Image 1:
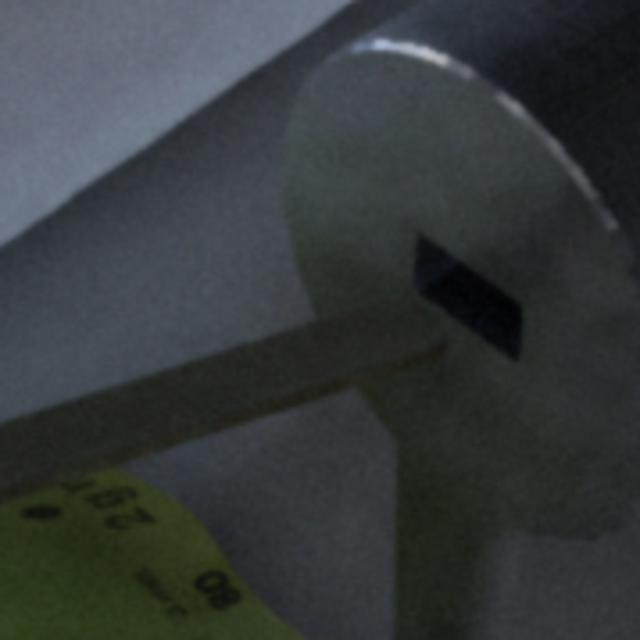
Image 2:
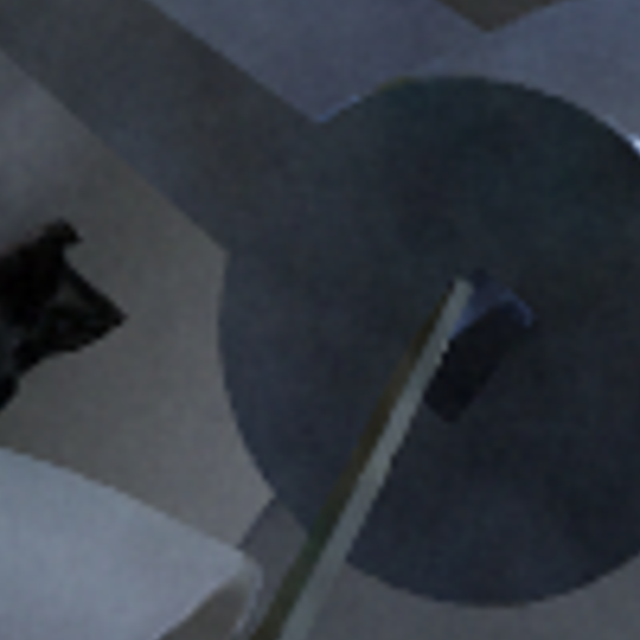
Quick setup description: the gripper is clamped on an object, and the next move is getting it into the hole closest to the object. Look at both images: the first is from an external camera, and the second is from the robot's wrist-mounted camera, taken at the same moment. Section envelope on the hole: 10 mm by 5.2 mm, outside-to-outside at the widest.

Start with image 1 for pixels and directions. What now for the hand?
Tilt the object's back end 11° down in the image and 5° away from the camera, pivoting on its leading end. Shift the object 3.0 mm toward the camera. Then guide it straight in.
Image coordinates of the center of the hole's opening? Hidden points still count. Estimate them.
(468, 297)
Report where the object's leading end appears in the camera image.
(430, 322)
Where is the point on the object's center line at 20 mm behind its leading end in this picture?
(194, 399)
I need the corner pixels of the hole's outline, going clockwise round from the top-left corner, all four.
(417, 230), (523, 306), (519, 364), (413, 288)
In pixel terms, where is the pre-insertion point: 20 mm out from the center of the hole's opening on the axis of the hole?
(244, 433)
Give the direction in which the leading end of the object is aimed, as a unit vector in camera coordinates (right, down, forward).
[0.80, -0.26, 0.54]
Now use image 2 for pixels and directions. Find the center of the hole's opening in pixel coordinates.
(465, 347)
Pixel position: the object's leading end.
(443, 310)
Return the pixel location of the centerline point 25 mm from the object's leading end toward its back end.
(384, 430)
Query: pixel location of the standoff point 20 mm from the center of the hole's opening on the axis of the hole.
(356, 430)
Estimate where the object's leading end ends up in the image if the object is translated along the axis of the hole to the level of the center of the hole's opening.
(451, 304)
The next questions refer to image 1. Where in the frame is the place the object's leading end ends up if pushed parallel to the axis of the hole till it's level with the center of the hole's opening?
(447, 311)
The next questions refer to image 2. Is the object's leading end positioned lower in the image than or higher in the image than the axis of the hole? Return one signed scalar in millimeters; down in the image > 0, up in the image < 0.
-2.8
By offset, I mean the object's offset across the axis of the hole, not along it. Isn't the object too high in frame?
Yes
